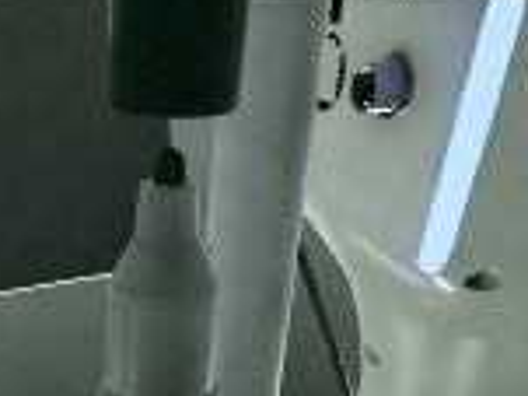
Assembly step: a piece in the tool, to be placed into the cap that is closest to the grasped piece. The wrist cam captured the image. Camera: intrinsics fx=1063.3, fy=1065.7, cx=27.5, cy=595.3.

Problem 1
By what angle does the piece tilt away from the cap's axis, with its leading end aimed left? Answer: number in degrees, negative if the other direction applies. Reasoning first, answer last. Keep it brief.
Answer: Leading end at (170, 148)
30 mm back along its center line: (160, 386)
If it were straight, that would be at (157, 386)
The difference has a component of 3.1 px right
At about 7.44 px/mm, that's 3.1 / 7.44 = 0.4 mm
Its tail end leans asin(0.4 / 30) = 1° that way, so its leading end points left
=> 1
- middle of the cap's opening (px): (172, 107)
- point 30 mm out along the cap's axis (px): (158, 350)
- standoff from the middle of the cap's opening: 4.2 mm
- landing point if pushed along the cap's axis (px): (172, 110)
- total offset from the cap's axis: 2.3 mm
